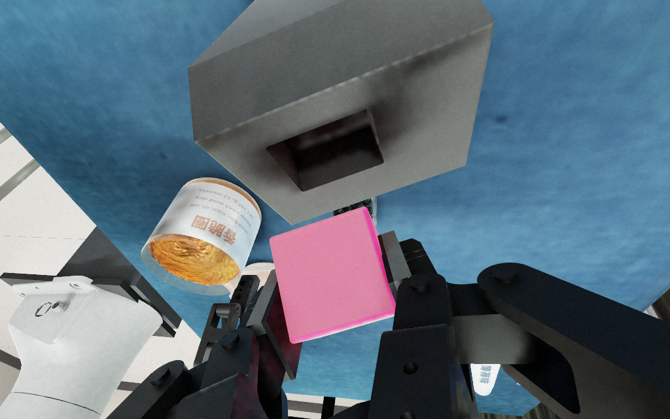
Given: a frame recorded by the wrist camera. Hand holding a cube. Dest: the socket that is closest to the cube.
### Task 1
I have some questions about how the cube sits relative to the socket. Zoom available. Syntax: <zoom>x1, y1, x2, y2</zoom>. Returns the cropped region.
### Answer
<zoom>90, 19, 490, 419</zoom>
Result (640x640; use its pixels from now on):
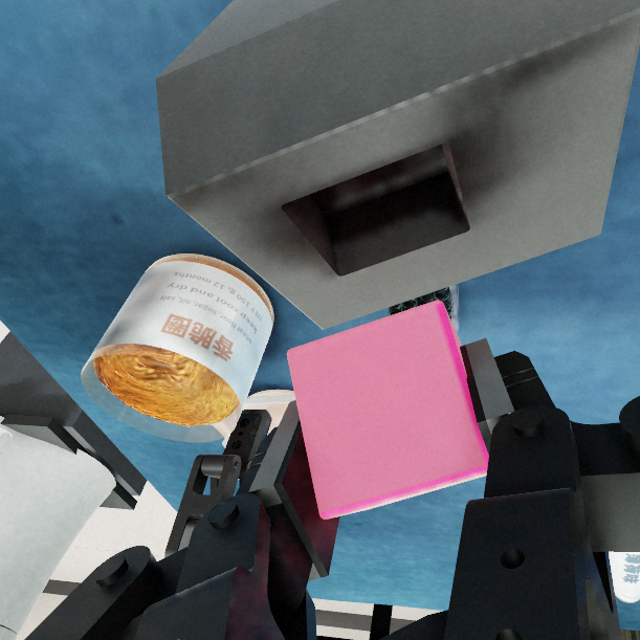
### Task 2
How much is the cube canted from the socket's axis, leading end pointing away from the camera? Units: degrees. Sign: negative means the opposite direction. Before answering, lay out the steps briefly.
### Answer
Leading end at (380, 342)
30 mm back along its center line: (414, 466)
If it were straight, that would be at (412, 465)
The difference has a component of 1.5 px farther from the camera
At about 0.65 px/mm, that's 1.5 / 0.65 = 2.3 mm
Its rear end leans asin(2.3 / 30) = 4° that way, so its leading end points closer to the camera
So: -4
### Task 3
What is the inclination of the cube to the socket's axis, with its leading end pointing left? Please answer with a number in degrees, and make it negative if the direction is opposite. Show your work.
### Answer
Leading end at (380, 342)
30 mm back along its center line: (414, 466)
If it were straight, that would be at (412, 465)
The difference has a component of 1.2 px right
At about 4.49 px/mm, that's 1.2 / 4.49 = 0.3 mm
Its rear end leans asin(0.3 / 30) = 1° that way, so its leading end points left
So: 1
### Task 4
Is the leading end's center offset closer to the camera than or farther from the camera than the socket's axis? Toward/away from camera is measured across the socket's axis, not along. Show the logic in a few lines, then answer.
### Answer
Leading end at (380, 342), socket at (385, 219)
Gap along the axis ≈ 28.8 mm
Pushed straight in, it lands at (355, 244)
Its miss has a component of 15.9 px farther from the camera
Scale that way ≈ 2.08 px/mm
Offset = 15.9 / 2.08 = 7.6 mm
So: farther
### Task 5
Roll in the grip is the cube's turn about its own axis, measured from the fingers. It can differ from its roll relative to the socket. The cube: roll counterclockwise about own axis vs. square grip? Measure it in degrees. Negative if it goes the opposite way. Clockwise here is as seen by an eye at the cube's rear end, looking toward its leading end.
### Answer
-1
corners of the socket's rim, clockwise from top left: (279, 205), (448, 141), (470, 230), (339, 277)
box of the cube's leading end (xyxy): [283, 296, 458, 377]
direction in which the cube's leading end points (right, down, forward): [-0.26, -0.90, 0.34]
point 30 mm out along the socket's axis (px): (416, 325)
